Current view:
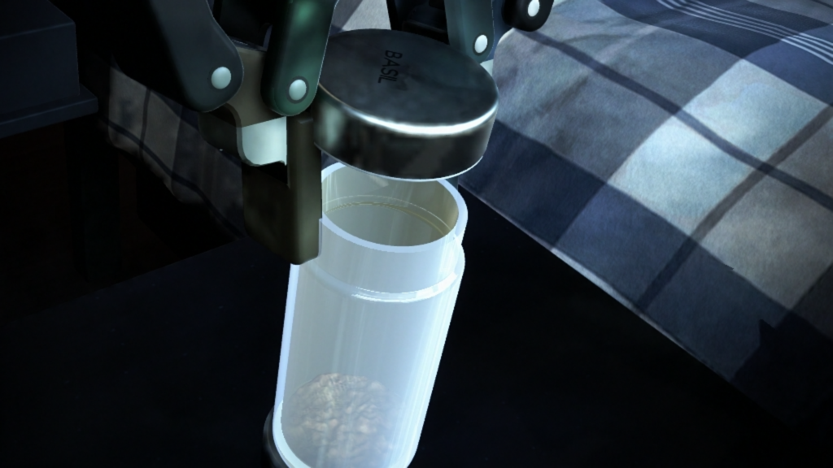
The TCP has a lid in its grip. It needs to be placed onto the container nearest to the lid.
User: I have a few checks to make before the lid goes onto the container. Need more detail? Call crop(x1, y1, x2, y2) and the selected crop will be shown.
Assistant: crop(240, 50, 570, 380)
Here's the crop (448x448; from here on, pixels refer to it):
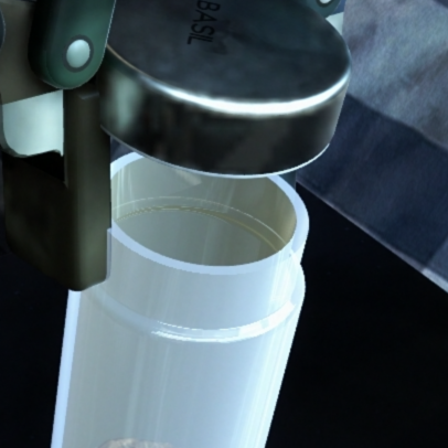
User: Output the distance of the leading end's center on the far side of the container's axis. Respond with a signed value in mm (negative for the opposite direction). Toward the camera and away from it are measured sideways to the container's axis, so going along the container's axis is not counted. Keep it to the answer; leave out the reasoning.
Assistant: 4.6
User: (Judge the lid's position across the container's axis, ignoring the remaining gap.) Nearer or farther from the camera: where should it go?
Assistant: nearer
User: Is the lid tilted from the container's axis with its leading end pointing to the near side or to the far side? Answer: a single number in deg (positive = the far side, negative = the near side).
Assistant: 1
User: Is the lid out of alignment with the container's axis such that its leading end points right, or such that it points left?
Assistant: Left
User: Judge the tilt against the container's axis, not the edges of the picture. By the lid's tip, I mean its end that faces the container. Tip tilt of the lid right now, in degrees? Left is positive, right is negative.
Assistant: +2°
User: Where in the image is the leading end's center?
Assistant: [208, 102]
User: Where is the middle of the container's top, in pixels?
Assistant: [202, 204]
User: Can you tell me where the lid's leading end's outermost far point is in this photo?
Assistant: [219, 40]
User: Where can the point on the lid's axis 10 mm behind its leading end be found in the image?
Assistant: [219, 51]
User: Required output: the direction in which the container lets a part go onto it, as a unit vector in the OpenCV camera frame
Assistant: [-0.16, 0.79, 0.59]
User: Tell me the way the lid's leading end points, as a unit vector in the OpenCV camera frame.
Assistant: [-0.20, 0.77, 0.61]
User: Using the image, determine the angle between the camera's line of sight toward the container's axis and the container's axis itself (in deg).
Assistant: 55
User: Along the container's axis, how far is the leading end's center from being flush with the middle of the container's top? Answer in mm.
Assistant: 17.9 mm
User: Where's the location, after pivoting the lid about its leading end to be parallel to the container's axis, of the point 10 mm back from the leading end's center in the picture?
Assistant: [217, 50]
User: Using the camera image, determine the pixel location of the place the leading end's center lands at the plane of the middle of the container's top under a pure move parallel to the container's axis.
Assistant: [193, 188]
